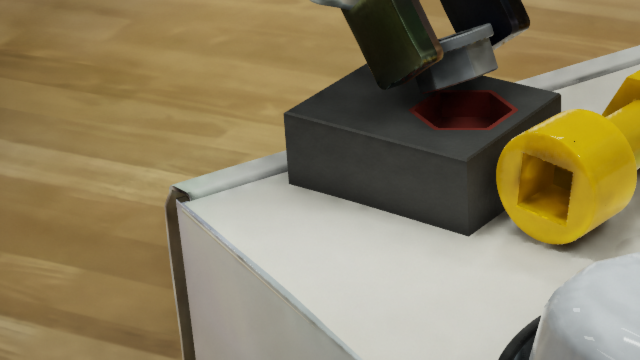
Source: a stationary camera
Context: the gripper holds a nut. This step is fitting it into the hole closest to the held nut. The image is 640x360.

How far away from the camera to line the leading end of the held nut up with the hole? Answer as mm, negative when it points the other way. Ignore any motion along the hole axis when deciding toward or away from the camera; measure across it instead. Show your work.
Bottom at [459, 81], hole at [463, 109]
Gap along the axis ≈ 6.3 mm
Pushed straight in, it lands at [460, 104]
Its miss has a component of 5.9 px further from the camera
Scale that way ≈ 1.62 px/mm
Offset = 5.9 / 1.62 = 3.6 mm
So: -3.6
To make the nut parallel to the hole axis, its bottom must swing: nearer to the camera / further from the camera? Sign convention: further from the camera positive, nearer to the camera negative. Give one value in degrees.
21
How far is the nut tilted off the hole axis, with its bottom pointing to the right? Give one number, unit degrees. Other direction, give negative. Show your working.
Bottom at [459, 81]
10 mm back along its center line: [447, 44]
If it were straight, that would be at [458, 45]
The difference has a component of 11.2 px to the left
At about 3.92 px/mm, that's 11.2 / 3.92 = 2.9 mm
Its back end leans asin(2.9 / 10) = 17° that way, so its bottom points to the right
So: 17
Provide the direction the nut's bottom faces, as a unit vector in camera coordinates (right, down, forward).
[0.32, 0.94, 0.07]
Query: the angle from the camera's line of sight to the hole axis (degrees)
65 degrees
